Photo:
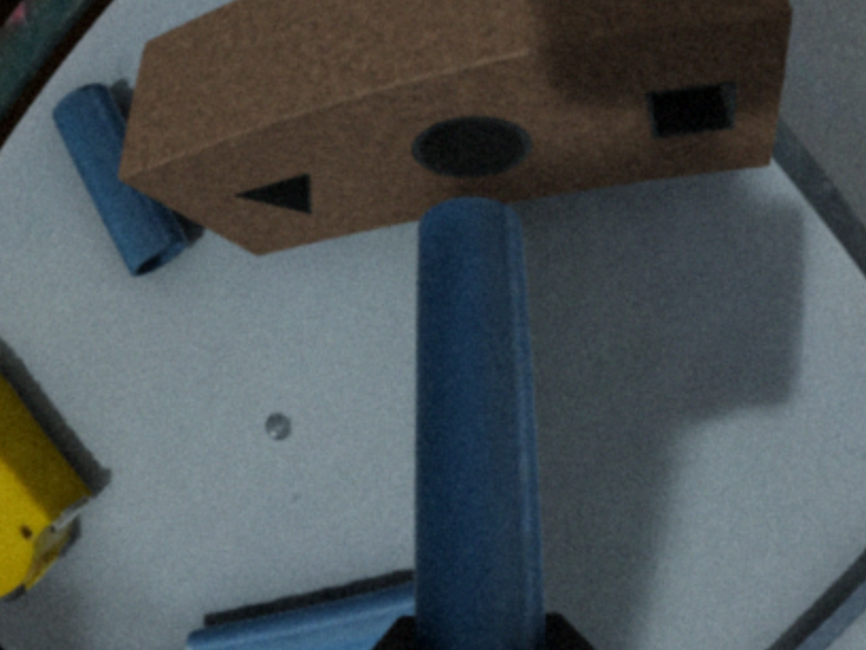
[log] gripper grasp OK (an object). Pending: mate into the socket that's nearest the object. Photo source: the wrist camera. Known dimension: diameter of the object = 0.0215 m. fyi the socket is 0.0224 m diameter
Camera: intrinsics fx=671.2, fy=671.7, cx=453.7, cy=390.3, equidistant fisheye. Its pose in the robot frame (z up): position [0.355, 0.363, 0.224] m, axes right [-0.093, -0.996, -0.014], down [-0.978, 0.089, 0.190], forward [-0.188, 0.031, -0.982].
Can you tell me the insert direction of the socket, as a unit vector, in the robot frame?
[0.93, -0.04, -0.37]

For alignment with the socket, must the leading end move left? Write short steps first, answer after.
Leading end at (469, 228), socket at (471, 149)
Gap along the axis ≈ 16.7 mm
Pushed straight in, it lands at (466, 159)
Its miss has a component of 6.5 px left
Scale that way ≈ 4.68 px/mm
Offset = 6.5 / 4.68 = 1.4 mm
Answer: no

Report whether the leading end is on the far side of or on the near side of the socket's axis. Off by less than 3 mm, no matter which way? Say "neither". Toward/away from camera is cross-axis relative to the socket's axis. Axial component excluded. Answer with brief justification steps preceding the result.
Leading end at (469, 228), socket at (471, 149)
Gap along the axis ≈ 16.7 mm
Pushed straight in, it lands at (466, 159)
Its miss has a component of 10.0 px to the far side
Scale that way ≈ 2.34 px/mm
Offset = 10.0 / 2.34 = 4.3 mm
Answer: far side

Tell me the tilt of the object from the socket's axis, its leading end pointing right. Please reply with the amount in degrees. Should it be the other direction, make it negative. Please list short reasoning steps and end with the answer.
Leading end at (469, 228)
50 mm back along its center line: (476, 462)
If it were straight, that would be at (482, 472)
The difference has a component of 4.9 px left
At about 5.47 px/mm, that's 4.9 / 5.47 = 0.9 mm
Its rear end leans asin(0.9 / 50) = 1° that way, so its leading end points right
Answer: +1

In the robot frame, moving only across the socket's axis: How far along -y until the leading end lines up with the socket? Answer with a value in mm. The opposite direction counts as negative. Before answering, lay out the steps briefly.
Move right ≈ 1.4 mm, along [-0.04, -1.00, 0.02]
Move to the far side ≈ -4.3 mm, along [-0.37, 0.00, -0.93]
y: 1.4 × -1.0 + -4.3 × 0.0 = -1.4 mm
Answer: +1.4

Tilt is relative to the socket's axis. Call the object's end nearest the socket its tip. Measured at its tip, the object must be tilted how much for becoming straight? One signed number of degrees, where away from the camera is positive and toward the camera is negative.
-12°

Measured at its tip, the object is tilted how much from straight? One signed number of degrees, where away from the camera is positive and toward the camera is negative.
+12°

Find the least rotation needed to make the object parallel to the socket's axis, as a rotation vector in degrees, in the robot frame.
[0, -12, 1]

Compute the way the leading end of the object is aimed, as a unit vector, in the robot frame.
[0.83, -0.06, -0.55]
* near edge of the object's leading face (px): (468, 195)
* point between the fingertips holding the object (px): (480, 641)
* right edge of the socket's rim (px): (524, 146)
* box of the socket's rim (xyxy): [418, 120, 524, 174]
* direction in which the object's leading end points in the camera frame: [-0.01, -0.92, 0.38]
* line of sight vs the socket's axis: 59 degrees
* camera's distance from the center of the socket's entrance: 14.4 cm
